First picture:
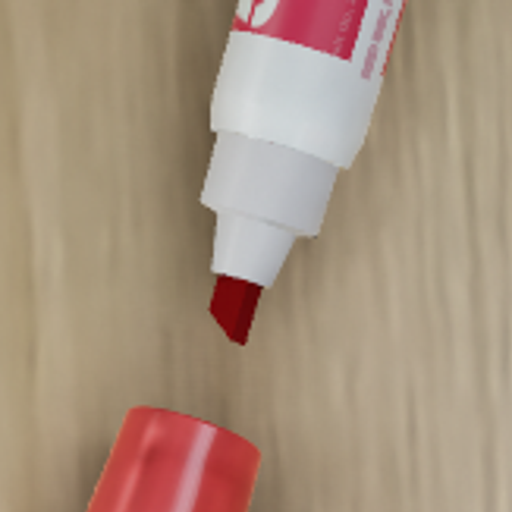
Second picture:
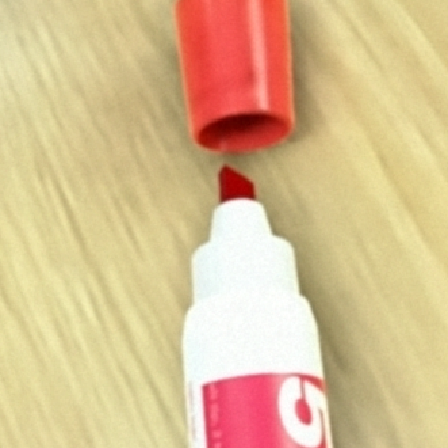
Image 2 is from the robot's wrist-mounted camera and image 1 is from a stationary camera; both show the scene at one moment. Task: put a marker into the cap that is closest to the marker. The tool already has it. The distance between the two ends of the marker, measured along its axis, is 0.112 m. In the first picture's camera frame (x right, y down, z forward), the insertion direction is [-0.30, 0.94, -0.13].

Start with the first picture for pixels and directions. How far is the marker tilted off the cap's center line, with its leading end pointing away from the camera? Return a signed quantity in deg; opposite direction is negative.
10
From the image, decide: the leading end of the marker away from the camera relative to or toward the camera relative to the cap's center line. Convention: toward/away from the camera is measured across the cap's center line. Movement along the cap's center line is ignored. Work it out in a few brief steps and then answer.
The first picture: leading end at [229, 341], cap at [195, 432]
The second picture: leading end at [229, 169], cap at [242, 133]
Let g be the gap along the axis, d the offset away from the first picture's camera, and s the offset to the right in the first picture
s ≈ 0.3 mm
In the first picture it looks 10.1 mm out along the axis: 0.98 g - 0.18 d = 10.1
In the second picture it looks 4.8 mm out along the axis: 0.91 g + 0.41 d + 0.1 s = 4.8
Solving: g = 8.8 mm, d = -8.0 mm
Final answer: Toward
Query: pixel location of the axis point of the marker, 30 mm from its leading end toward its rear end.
[310, 63]
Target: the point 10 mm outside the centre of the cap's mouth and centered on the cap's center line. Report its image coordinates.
[224, 343]
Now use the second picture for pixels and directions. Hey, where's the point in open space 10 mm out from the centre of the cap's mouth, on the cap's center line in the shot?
[248, 194]
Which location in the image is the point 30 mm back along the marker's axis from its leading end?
[248, 384]
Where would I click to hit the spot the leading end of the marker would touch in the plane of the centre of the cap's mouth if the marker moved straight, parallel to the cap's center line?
[224, 112]
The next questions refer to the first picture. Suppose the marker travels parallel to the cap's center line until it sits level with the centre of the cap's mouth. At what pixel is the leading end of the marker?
[203, 419]
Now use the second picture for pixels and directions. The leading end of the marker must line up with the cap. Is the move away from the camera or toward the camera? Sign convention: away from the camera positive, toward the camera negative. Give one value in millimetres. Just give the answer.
7.7
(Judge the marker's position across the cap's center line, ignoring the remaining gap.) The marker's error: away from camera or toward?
Toward the camera.
